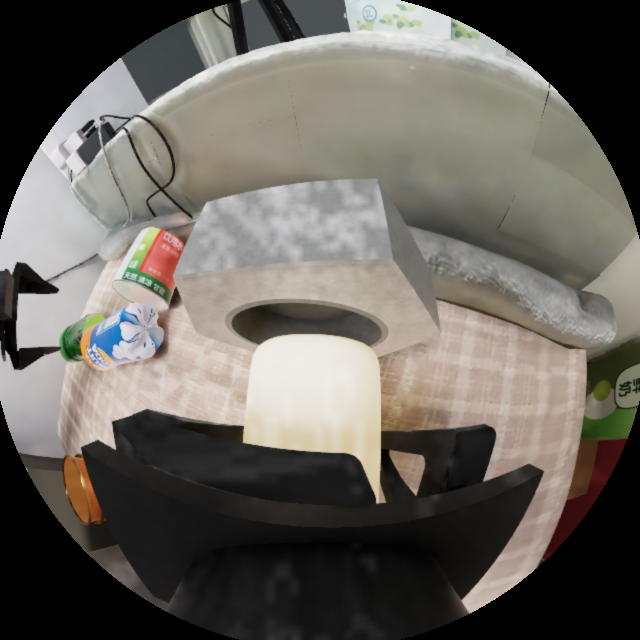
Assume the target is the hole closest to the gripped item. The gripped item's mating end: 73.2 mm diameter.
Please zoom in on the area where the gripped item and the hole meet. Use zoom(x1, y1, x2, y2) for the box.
zoom(150, 180, 460, 490)
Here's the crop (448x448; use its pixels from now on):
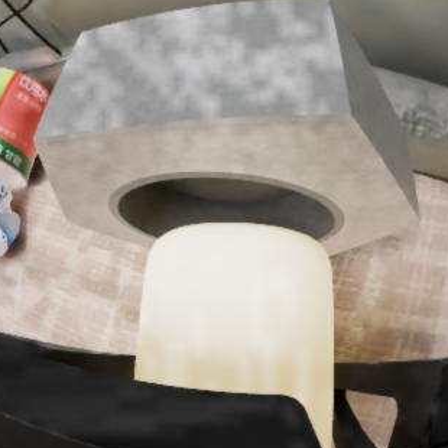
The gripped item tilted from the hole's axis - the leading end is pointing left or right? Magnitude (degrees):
0°
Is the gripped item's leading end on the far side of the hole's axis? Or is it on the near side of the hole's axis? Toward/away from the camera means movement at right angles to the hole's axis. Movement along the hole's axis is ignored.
far side
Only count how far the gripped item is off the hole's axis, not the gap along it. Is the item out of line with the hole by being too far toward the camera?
No
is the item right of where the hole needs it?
yes
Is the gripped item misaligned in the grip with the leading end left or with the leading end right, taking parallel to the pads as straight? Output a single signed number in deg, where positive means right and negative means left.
-2
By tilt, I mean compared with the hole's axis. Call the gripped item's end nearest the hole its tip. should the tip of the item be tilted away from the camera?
no
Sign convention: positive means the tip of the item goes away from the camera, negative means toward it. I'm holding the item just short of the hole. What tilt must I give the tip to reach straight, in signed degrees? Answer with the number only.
-2
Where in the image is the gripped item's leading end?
(240, 248)
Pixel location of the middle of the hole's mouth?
(225, 225)
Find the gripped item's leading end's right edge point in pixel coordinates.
(318, 251)
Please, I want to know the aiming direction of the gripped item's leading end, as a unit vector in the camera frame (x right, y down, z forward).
[0.04, -0.91, 0.41]
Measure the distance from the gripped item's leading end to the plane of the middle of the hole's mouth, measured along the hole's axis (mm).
4.3
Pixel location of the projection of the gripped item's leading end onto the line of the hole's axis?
(224, 236)
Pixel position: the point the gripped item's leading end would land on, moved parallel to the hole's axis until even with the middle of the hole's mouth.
(240, 238)
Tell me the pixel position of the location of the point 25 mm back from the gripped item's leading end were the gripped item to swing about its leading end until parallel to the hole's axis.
(236, 309)
